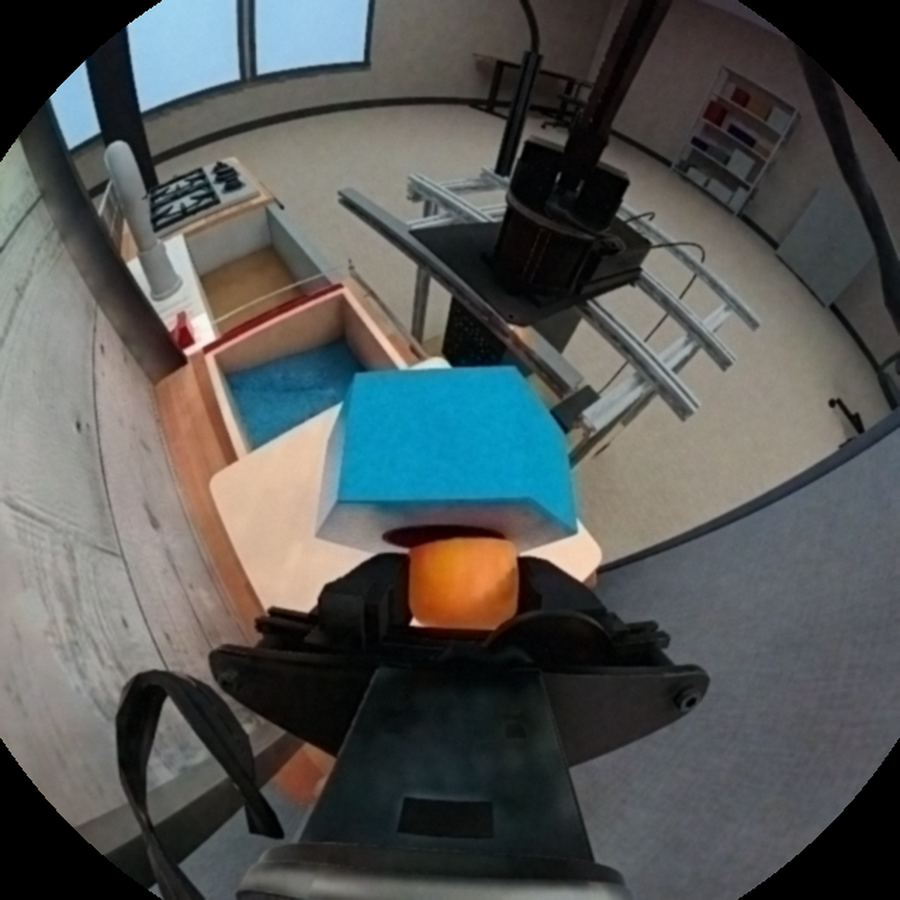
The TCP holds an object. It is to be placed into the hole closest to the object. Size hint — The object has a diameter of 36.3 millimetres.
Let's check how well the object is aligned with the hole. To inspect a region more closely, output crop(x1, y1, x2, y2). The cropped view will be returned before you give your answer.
crop(350, 440, 600, 690)
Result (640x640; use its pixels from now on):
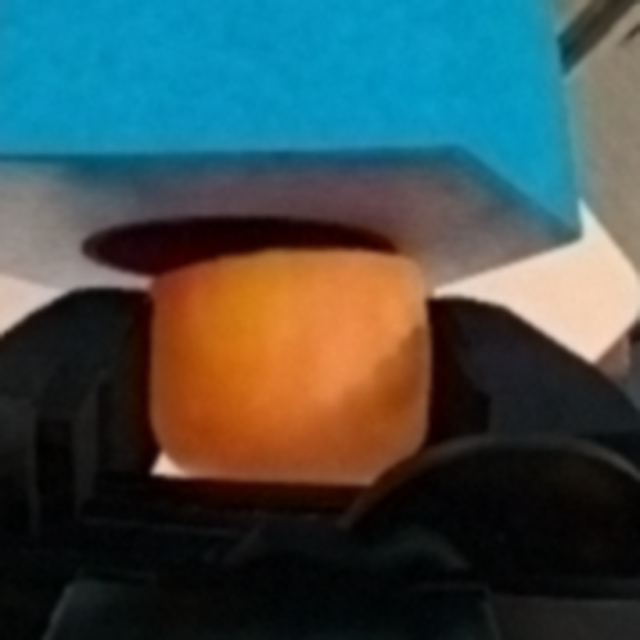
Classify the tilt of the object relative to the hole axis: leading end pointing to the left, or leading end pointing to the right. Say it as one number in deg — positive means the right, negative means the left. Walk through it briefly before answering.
Leading end at (283, 270)
20 mm back along its center line: (294, 421)
If it were straight, that would be at (284, 421)
The difference has a component of 9.2 px to the right
At about 7.93 px/mm, that's 9.2 / 7.93 = 1.2 mm
Its rear end leans asin(1.2 / 20) = 3° that way, so its leading end points to the left
So: -3
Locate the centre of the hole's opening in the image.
(238, 256)
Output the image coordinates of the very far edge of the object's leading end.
(280, 292)
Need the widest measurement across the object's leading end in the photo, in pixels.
264 px
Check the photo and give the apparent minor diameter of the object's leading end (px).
52 px
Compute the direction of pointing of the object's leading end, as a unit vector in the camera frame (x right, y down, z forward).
[-0.06, -0.89, 0.44]
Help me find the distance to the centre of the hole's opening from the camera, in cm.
12.3 cm
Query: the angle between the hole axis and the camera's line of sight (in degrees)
77 deg
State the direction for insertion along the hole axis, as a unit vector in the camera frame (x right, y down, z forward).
[0.00, -0.89, 0.45]
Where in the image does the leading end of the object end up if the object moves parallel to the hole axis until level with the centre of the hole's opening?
(283, 258)
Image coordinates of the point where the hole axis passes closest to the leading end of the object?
(238, 267)
